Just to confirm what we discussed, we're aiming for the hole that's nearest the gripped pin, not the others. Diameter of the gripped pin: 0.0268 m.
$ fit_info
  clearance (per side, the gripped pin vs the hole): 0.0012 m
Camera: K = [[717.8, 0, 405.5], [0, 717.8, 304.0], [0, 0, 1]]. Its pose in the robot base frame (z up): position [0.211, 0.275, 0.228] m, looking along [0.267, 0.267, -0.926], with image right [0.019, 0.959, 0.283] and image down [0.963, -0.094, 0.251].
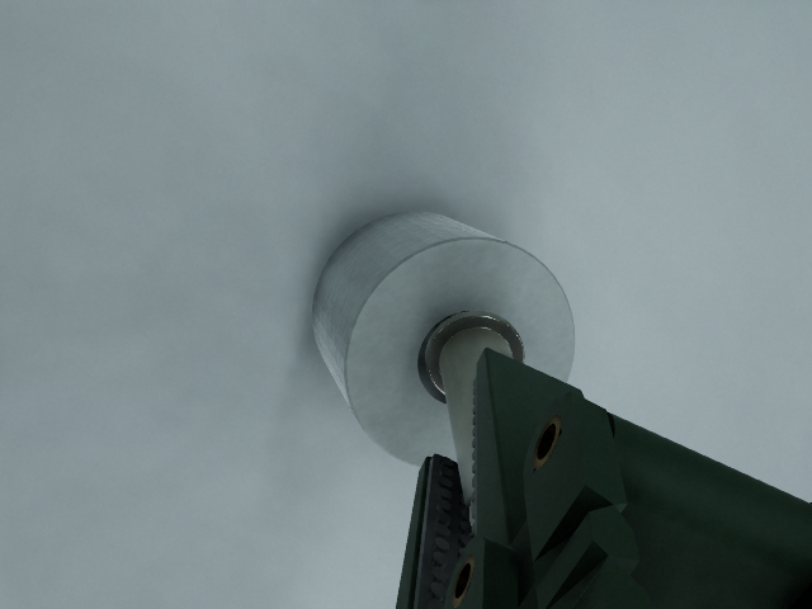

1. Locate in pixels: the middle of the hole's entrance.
[465, 359]
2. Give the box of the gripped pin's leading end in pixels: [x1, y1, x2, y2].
[425, 309, 522, 397]
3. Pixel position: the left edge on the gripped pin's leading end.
[424, 354]
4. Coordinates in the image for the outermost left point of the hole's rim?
[417, 363]
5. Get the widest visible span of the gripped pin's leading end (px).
98
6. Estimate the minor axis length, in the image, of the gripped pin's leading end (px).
87
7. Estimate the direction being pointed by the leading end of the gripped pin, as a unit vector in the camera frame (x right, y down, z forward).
[-0.04, -0.39, 0.92]
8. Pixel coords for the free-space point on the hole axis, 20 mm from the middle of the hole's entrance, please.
[492, 383]
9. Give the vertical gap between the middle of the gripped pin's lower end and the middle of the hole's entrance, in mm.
11
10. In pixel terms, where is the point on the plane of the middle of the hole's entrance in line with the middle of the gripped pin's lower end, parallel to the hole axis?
[459, 342]
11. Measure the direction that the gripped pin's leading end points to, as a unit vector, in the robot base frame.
[-0.13, 0.24, -0.96]
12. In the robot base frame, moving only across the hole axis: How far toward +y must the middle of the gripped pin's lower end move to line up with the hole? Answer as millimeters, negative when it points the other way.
2
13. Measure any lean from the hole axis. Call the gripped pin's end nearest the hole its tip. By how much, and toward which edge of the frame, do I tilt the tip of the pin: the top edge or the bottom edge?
8° toward the bottom edge
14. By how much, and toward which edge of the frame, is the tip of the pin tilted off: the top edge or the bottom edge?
8° toward the top edge
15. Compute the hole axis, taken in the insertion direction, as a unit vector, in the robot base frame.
[0.00, 0.00, -1.00]
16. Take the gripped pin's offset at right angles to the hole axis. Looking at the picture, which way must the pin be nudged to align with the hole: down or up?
Down
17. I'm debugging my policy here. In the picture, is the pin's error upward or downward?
Upward
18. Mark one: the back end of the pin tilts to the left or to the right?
left
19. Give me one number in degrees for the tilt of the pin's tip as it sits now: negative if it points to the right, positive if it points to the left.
-14°
